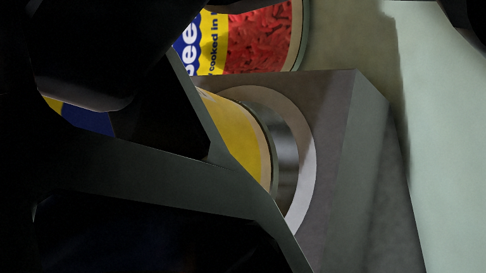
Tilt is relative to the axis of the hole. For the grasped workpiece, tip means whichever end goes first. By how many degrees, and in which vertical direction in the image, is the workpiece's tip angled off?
7.4° up

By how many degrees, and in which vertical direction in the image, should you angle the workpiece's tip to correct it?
7.4° down

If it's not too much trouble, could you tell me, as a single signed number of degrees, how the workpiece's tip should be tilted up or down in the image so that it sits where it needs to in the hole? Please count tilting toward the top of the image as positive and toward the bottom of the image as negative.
-7.4°

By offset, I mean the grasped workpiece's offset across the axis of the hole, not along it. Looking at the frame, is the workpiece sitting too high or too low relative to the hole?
Too low
